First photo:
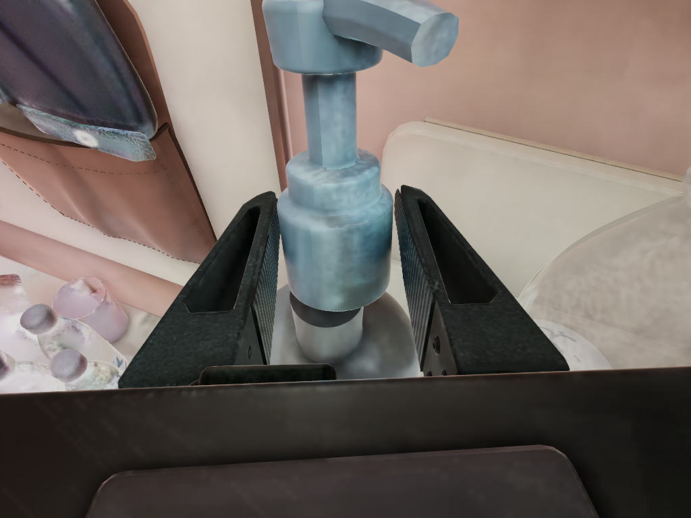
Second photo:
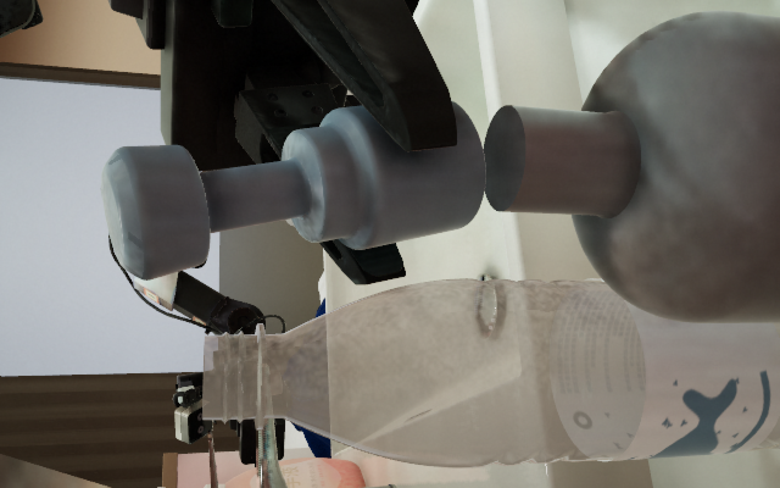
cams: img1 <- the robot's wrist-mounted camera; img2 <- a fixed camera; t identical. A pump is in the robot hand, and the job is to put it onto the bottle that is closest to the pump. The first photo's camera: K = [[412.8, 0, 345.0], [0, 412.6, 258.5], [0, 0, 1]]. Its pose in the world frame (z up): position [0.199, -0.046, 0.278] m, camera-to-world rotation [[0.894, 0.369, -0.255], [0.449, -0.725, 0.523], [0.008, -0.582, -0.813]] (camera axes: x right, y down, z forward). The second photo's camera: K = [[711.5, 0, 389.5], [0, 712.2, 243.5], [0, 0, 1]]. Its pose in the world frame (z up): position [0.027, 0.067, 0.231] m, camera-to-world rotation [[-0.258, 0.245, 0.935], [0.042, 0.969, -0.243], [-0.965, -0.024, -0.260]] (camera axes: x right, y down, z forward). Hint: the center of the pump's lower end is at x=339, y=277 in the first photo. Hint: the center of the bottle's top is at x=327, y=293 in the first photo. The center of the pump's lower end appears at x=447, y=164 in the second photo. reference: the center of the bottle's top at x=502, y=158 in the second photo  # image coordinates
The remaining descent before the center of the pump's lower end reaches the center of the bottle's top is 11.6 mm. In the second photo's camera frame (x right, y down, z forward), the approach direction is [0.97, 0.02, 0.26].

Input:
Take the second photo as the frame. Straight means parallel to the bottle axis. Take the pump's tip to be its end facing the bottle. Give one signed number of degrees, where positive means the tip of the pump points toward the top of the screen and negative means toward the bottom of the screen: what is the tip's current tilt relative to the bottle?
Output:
10
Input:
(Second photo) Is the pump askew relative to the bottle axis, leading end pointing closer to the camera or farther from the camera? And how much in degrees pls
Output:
Farther, 15 degrees
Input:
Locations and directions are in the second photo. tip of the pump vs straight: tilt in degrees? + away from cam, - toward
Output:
+15°
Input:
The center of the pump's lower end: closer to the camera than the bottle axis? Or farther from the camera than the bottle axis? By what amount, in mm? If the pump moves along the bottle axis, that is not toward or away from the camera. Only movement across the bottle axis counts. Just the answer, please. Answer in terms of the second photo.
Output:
Farther, 3.6 mm
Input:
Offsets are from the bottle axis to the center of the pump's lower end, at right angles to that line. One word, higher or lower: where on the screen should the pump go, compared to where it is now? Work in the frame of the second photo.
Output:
higher
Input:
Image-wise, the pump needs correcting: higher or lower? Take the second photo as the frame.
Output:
Higher
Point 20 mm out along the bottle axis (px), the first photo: x=325, y=256
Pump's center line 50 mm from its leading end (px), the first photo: x=330, y=99
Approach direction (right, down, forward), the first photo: [-0.01, 0.58, 0.81]
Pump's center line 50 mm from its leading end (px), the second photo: x=231, y=198
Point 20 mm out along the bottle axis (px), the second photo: x=416, y=153
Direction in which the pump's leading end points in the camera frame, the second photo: [0.86, -0.18, 0.47]
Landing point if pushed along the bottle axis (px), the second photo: x=495, y=166
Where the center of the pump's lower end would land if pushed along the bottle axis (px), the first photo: x=339, y=297
